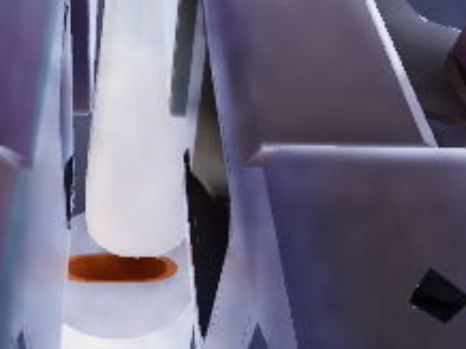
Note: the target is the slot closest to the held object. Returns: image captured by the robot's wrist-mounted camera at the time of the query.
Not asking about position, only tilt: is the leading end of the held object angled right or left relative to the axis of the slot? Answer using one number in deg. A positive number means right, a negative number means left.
0

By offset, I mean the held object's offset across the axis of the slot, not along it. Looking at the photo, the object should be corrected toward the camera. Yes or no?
No

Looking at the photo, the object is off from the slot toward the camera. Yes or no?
Yes

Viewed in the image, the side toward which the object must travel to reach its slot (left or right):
Left

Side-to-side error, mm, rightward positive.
4.4 mm

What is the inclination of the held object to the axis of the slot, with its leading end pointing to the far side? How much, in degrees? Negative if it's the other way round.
0
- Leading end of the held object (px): (138, 254)
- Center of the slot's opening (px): (117, 267)
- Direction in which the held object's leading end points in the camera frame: [-0.03, 0.70, 0.71]
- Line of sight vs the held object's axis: 37°
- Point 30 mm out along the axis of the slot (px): (118, 174)
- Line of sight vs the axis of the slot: 36°
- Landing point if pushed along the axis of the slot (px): (136, 286)
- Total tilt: 0°
